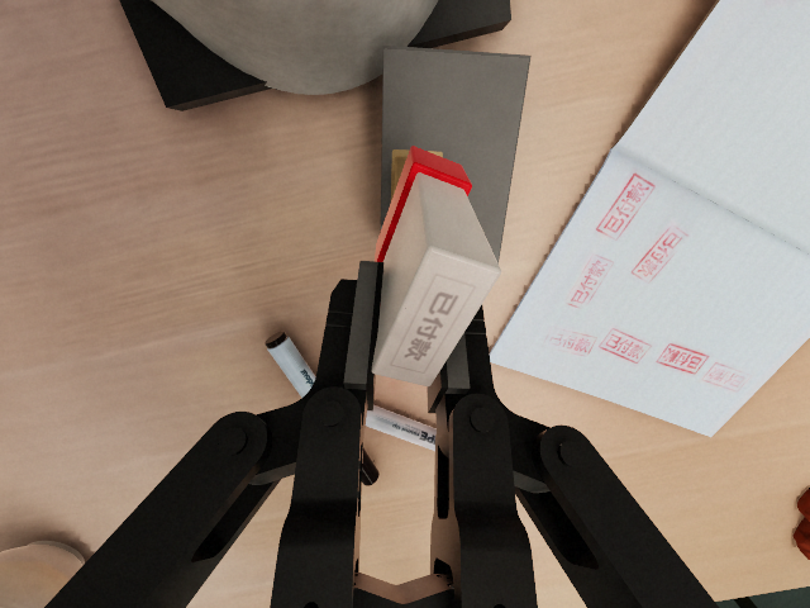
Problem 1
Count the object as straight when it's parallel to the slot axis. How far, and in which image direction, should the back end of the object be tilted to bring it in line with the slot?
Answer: 1.7° to the right

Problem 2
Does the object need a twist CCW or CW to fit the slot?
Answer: It needs a 17.5° twist CCW.

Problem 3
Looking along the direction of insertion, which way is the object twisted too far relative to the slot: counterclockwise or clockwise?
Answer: clockwise

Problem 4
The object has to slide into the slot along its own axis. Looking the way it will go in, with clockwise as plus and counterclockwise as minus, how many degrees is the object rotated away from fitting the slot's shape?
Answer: +17.5°

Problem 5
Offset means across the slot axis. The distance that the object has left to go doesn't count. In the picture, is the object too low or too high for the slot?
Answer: It's too high in the picture.

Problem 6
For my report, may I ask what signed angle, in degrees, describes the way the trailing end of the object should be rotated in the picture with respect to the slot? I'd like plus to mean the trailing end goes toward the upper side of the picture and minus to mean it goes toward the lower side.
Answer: +13.7°

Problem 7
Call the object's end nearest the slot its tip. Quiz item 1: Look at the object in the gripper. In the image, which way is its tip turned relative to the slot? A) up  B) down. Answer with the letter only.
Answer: A

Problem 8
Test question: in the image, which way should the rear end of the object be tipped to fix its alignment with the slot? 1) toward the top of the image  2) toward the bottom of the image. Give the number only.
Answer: 1

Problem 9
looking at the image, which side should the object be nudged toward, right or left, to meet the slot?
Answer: right

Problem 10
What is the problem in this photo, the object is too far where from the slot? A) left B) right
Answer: A

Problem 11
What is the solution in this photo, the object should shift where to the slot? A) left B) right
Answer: B
